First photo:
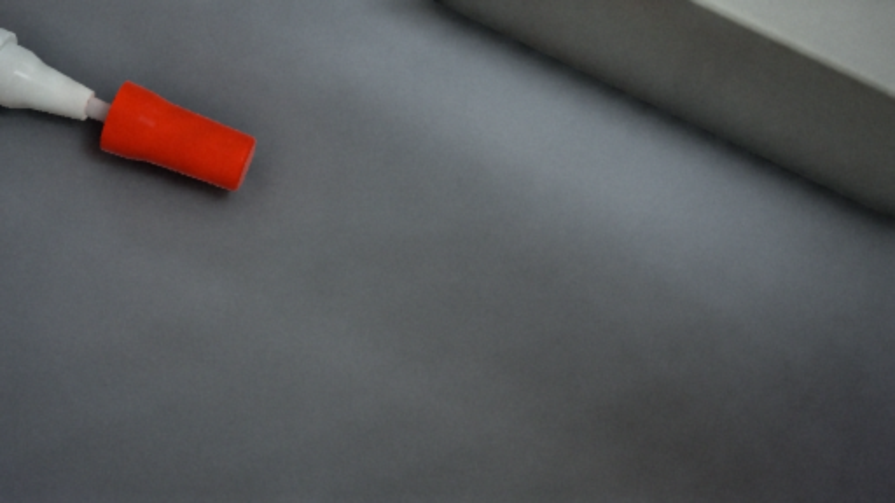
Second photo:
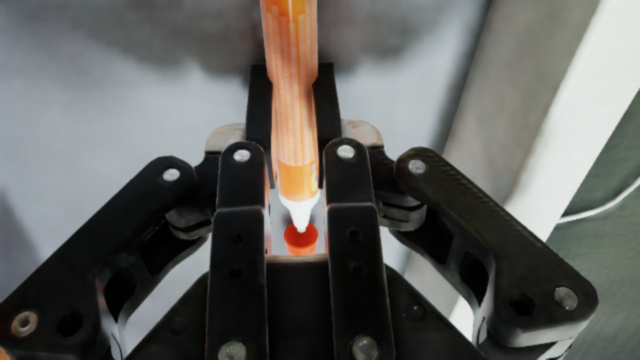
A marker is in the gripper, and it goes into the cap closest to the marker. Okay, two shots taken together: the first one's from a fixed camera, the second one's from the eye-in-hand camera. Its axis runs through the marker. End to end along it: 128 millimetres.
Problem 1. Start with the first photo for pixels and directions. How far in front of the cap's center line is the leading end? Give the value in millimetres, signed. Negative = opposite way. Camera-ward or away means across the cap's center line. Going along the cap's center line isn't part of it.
-2
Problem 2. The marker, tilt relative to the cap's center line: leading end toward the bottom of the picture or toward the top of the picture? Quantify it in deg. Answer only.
0°
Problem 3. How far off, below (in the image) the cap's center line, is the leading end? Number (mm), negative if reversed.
0
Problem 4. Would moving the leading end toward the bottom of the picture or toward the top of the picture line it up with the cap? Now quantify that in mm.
0 mm
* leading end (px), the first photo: [113, 115]
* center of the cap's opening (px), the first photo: [114, 115]
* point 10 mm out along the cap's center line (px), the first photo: [66, 96]
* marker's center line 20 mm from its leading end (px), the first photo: [16, 78]
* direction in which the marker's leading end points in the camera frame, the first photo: [0.93, 0.36, 0.06]
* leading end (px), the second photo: [301, 230]
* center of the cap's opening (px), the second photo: [300, 234]
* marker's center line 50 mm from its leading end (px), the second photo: [296, 146]
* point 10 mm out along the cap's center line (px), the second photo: [299, 220]
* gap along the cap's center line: 1 mm
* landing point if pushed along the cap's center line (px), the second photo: [301, 231]
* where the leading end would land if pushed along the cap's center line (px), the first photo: [116, 116]
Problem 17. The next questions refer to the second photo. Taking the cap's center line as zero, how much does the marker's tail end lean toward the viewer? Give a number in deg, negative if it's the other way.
0
